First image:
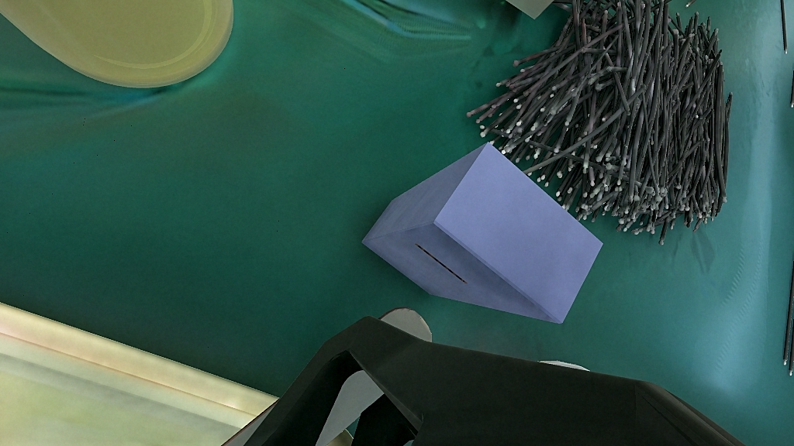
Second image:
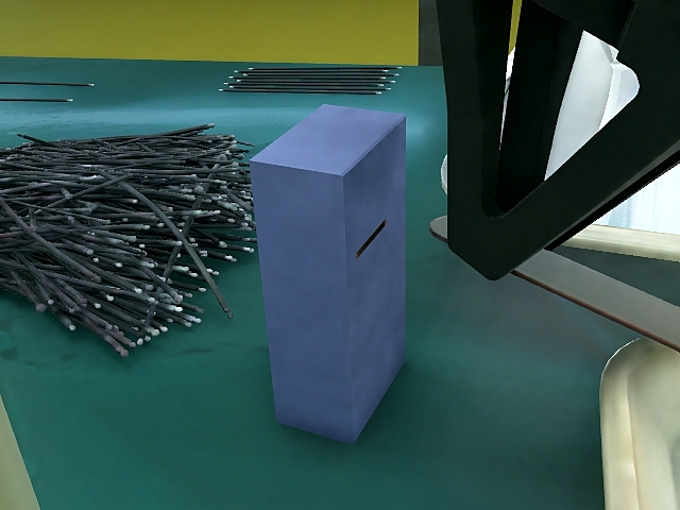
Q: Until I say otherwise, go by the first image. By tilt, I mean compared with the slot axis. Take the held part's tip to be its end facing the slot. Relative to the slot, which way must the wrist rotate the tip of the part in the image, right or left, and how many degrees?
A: Left, 17 degrees

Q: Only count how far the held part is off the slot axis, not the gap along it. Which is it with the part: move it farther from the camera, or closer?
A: Move it farther from the camera, 6.6 mm.

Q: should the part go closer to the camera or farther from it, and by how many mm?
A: farther from the camera, 6.6 mm

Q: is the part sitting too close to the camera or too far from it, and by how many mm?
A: too close to the camera, 6.6 mm

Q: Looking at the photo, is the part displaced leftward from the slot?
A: No
